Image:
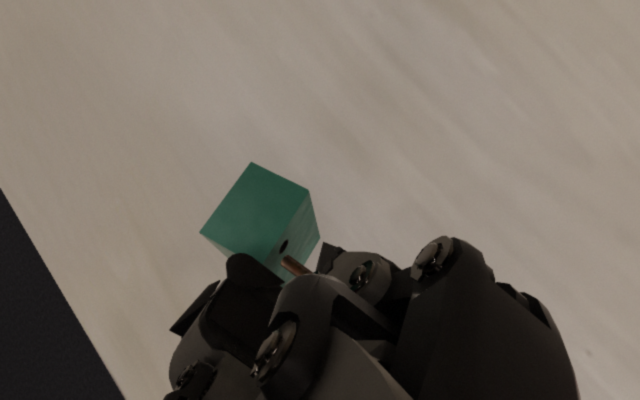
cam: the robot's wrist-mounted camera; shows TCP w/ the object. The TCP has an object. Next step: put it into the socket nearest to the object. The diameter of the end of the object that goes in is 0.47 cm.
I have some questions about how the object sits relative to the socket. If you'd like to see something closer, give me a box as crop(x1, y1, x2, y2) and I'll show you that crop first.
crop(210, 200, 310, 300)
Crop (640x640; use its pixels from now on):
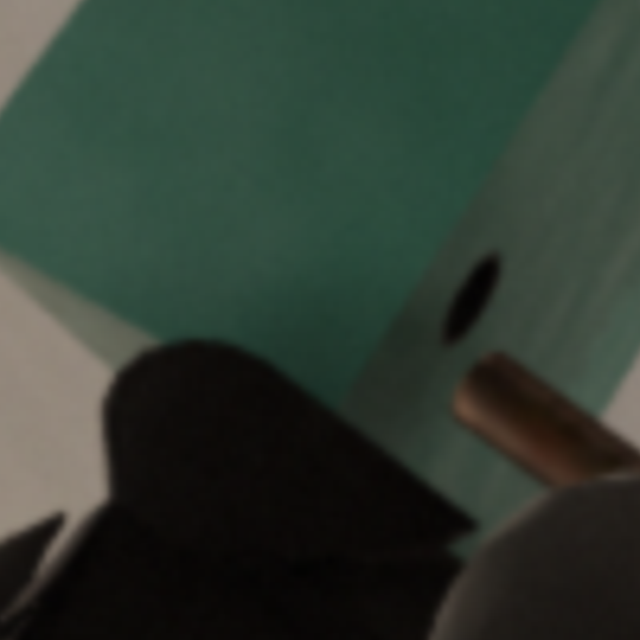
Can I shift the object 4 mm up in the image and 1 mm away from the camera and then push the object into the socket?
Not yet. Tilt the object's tail end 6° up in the image and 2° toward the camera, pivoting on its leading end. Then make that move, and push it straight in.
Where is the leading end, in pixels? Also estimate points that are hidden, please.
x=471, y=380
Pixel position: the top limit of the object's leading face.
x=496, y=346
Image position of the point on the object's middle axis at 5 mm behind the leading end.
x=539, y=430
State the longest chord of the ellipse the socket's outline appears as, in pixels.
94
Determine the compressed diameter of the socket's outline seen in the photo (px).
28
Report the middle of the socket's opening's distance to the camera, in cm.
13.8 cm
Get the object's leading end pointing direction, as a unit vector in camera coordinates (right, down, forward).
[-0.81, -0.53, 0.25]
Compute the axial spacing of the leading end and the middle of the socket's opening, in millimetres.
3
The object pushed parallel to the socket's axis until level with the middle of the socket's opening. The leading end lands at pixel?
x=433, y=358
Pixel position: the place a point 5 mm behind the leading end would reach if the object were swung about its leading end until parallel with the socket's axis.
x=544, y=421
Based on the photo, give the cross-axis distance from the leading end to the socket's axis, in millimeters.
4
